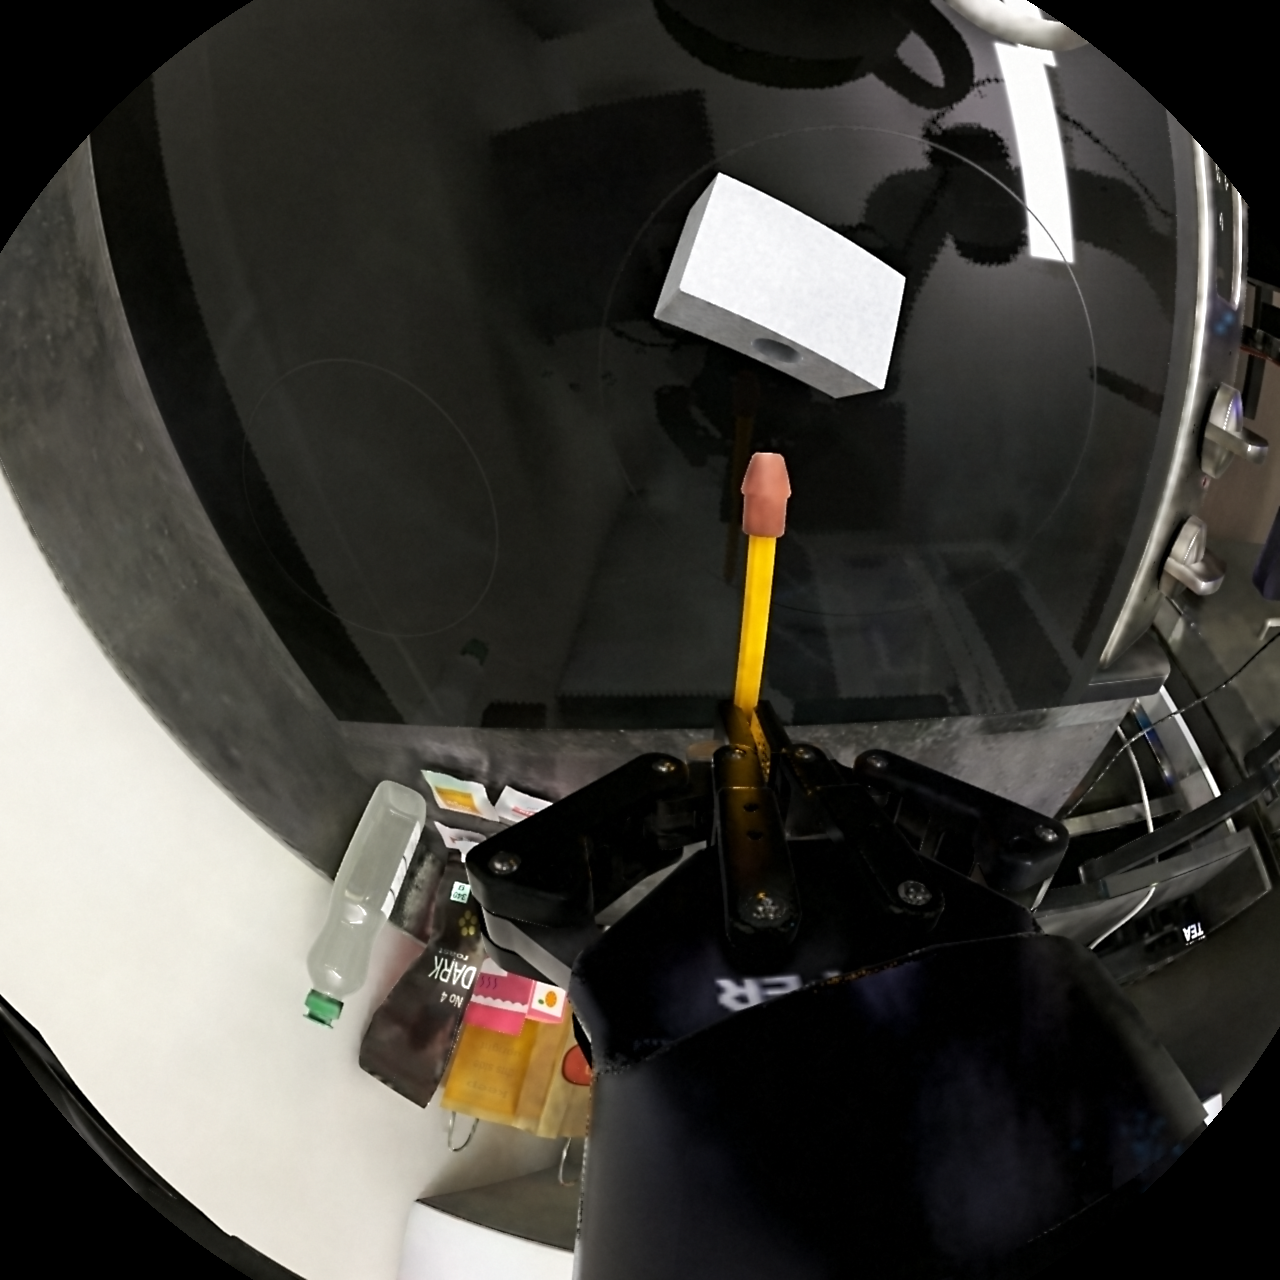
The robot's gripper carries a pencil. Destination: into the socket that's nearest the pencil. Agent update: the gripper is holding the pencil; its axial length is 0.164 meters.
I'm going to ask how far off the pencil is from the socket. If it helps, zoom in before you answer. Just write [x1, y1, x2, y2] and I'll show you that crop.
[620, 270, 1000, 650]
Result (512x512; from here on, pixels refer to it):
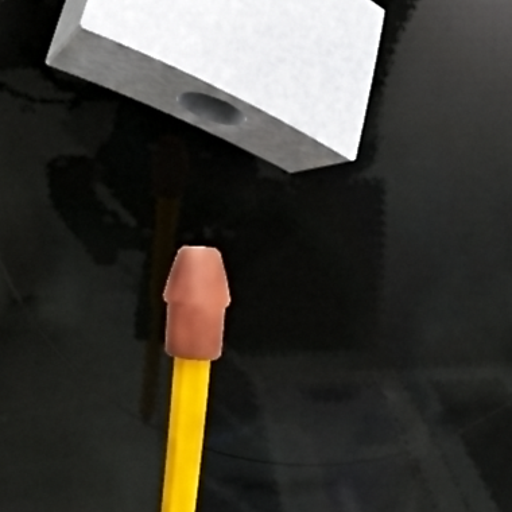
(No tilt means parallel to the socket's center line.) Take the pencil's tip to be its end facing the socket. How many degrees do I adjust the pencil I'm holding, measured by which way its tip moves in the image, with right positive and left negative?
13°
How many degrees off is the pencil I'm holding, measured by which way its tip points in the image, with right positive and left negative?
-13°
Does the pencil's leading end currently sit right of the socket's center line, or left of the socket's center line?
Right
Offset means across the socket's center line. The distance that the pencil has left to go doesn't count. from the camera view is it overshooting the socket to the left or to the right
to the right
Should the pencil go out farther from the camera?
No
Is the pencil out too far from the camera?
Yes
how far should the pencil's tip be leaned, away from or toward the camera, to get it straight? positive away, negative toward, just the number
+15°
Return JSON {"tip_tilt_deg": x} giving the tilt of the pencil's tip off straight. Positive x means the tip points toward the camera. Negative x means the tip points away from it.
{"tip_tilt_deg": 15}
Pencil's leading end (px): [199, 247]
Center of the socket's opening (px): [211, 109]
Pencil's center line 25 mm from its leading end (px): [191, 366]
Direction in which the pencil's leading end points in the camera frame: [0.01, -0.91, -0.42]
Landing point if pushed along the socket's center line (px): [234, 119]
